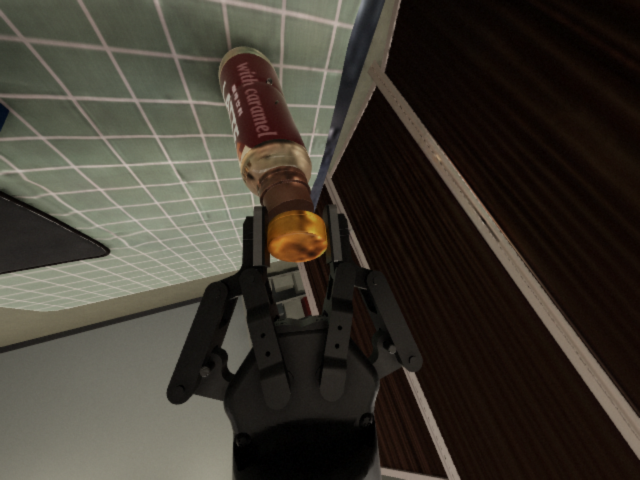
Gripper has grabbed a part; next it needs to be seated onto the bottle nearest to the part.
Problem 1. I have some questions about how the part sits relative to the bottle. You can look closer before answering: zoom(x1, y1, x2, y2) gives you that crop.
zoom(240, 170, 340, 270)
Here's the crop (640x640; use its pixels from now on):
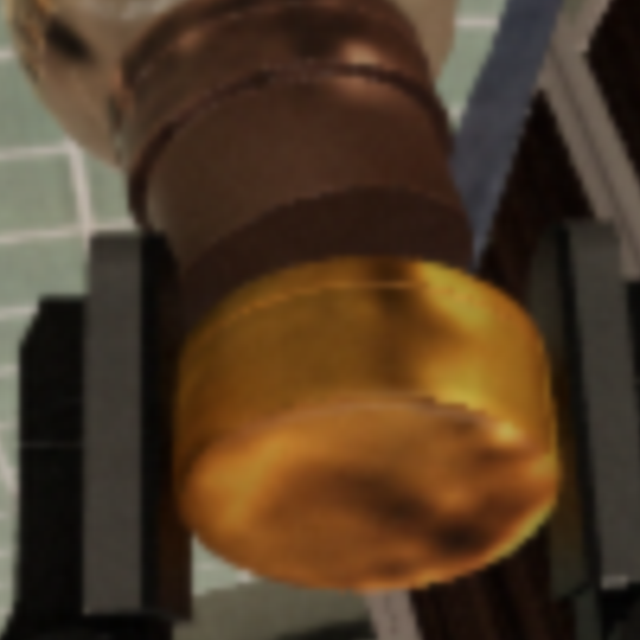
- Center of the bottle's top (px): (330, 285)

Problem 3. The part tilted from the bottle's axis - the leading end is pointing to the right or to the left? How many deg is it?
Right, 11°

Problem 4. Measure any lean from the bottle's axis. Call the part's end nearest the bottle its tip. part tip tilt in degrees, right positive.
11
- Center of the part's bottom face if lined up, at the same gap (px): (359, 382)
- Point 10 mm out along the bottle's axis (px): (353, 361)
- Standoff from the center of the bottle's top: 0.0127 m
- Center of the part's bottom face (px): (365, 379)
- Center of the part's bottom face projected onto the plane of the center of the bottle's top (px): (335, 283)
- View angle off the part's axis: 53°

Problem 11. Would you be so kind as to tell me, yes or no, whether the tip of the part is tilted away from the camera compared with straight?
Yes

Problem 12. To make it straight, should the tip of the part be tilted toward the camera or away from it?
The tip should be tilted 11° toward the camera.
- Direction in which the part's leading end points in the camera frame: [-0.11, -0.83, 0.55]

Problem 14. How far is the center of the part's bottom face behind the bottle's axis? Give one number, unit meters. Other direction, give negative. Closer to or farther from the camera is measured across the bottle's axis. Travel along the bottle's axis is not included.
-0.0002
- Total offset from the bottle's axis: 0.0007 m
